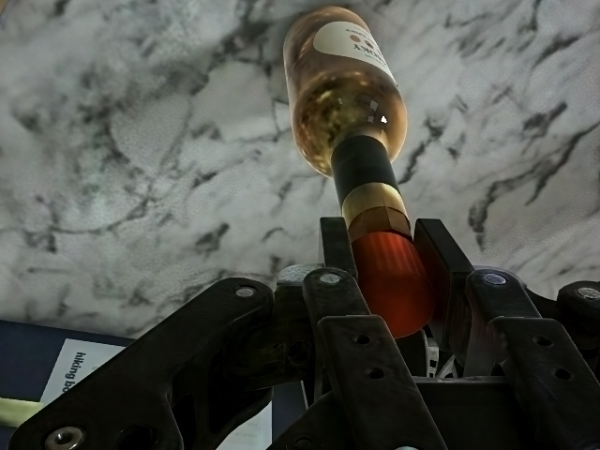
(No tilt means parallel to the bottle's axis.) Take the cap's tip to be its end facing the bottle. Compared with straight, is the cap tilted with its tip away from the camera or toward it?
It's tilted with its tip away from the camera.

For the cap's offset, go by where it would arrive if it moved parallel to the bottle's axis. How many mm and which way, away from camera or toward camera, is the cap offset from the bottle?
4.6 mm toward the camera.

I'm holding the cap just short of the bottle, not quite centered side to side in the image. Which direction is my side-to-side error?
Leftward.

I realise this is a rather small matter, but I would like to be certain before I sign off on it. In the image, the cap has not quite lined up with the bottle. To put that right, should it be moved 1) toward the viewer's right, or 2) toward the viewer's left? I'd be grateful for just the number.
1

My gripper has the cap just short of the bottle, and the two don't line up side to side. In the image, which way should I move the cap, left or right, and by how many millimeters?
Right, 2.5 mm
